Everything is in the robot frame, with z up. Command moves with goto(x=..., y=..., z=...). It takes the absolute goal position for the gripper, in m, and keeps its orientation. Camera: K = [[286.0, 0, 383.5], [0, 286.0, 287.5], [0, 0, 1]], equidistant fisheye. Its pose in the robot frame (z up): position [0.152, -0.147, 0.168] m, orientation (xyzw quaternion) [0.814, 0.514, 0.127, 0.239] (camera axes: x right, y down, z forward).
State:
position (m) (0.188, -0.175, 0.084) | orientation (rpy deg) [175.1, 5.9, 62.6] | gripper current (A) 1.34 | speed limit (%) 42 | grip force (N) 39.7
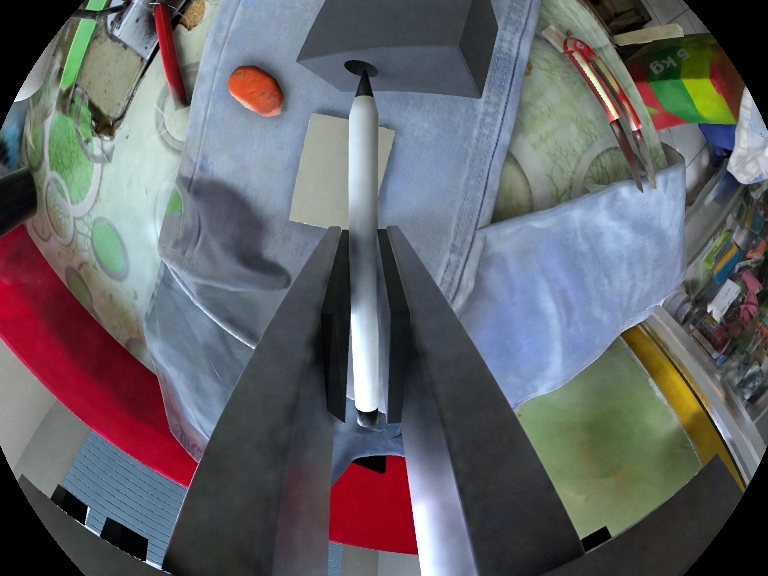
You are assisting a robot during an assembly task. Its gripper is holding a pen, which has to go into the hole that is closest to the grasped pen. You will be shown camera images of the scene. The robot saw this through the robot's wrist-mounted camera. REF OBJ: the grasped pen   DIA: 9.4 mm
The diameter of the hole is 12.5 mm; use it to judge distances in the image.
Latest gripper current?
1.34 A
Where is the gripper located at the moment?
(0.188, -0.175, 0.084)
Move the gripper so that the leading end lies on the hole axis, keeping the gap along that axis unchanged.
goto(x=0.188, y=-0.177, z=0.080)
